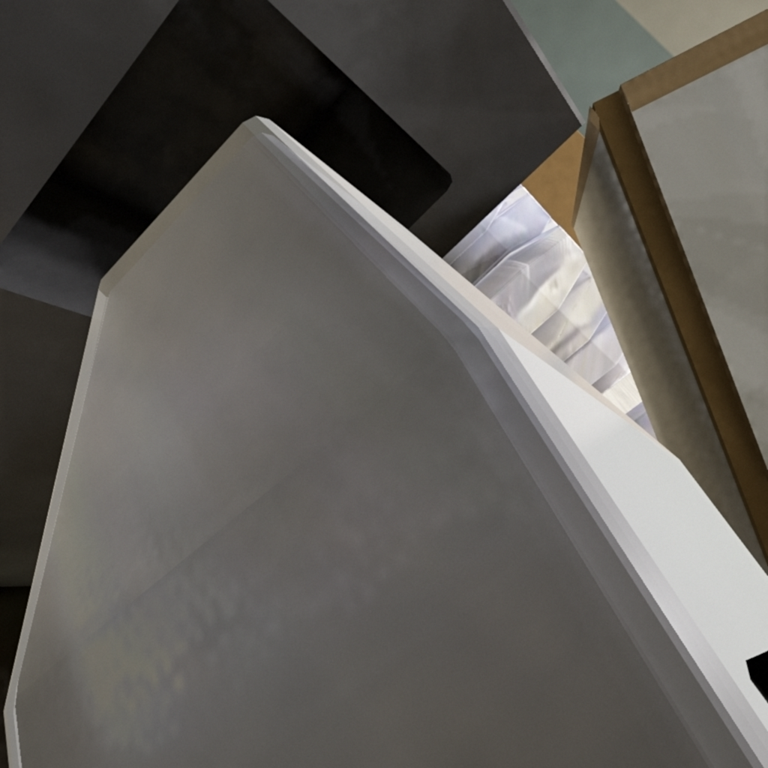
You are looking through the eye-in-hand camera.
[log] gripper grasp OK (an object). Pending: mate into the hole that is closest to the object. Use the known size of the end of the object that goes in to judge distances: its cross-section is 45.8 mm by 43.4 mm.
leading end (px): [265, 259]
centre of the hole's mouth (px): [247, 223]
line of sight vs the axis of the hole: 42 deg
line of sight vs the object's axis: 45 deg
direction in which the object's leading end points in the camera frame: [-0.39, -0.76, 0.51]
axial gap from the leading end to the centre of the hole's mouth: 6.2 mm
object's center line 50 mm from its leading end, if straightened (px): [459, 624]
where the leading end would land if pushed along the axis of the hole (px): [249, 229]

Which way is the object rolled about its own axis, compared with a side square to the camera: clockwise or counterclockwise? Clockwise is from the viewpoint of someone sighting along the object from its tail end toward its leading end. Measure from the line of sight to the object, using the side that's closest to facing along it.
counterclockwise

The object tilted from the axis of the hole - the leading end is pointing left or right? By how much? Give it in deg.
right, 3 deg

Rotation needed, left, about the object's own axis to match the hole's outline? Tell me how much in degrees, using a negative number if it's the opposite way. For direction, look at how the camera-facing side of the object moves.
+1

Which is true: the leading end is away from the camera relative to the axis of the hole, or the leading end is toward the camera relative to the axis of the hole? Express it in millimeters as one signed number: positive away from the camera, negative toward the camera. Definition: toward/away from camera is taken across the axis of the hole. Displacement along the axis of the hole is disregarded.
+1.0

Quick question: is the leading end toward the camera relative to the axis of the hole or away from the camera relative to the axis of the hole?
away
